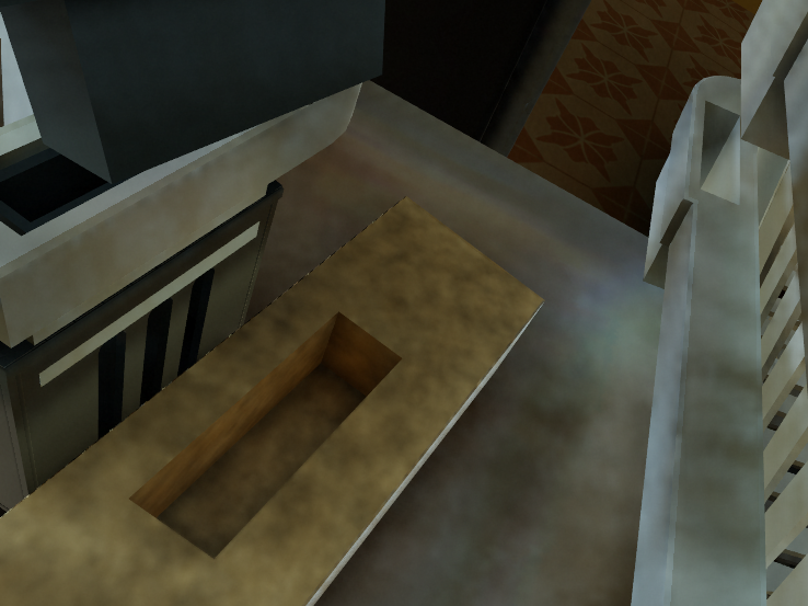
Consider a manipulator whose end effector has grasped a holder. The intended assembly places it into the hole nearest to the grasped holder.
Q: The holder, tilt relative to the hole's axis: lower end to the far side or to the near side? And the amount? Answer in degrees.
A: Near side, 10°

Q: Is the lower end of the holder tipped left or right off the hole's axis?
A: Right

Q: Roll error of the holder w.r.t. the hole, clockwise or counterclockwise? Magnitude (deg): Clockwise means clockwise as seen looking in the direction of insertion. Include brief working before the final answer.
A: Across its lower end, its midline runs from [77, 163] to [354, 60]
Matched to the hole, that would run from [90, 171] to [344, 56]
So it's rolled about 5° clockwise
=> Clockwise, 5°
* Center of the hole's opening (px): [284, 418]
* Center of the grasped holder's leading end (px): [238, 103]
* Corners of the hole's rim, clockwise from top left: [128, 498], [338, 311], [402, 358], [213, 559]
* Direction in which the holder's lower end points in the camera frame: [-0.22, 0.68, 0.70]
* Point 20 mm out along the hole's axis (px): [302, 363]
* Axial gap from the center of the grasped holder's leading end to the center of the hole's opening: 69.2 mm
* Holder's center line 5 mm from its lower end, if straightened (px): [243, 66]
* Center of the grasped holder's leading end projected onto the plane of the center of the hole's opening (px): [200, 404]
